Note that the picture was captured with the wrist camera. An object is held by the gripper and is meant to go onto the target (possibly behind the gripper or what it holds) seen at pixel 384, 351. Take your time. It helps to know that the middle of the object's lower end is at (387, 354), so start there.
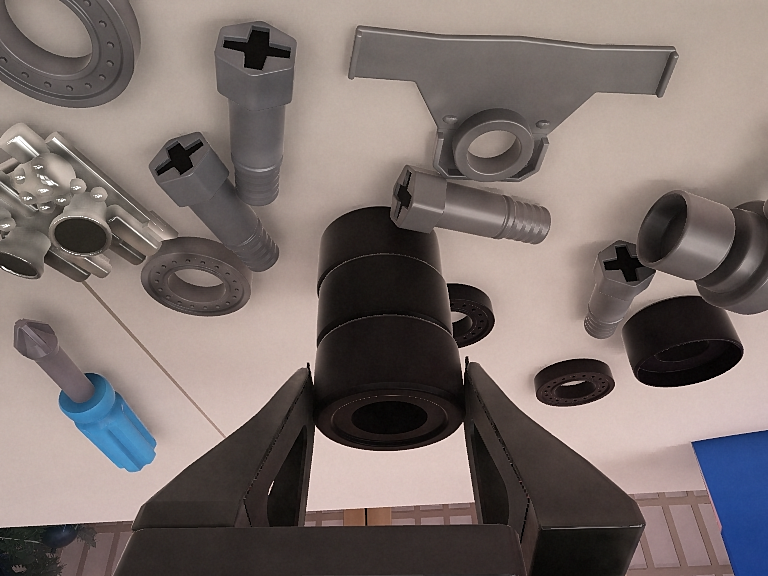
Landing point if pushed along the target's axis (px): (387, 345)

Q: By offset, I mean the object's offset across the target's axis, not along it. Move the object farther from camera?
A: Yes

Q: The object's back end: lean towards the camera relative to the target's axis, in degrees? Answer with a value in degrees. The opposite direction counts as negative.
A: 2

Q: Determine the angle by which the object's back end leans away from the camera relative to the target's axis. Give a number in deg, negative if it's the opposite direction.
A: -2
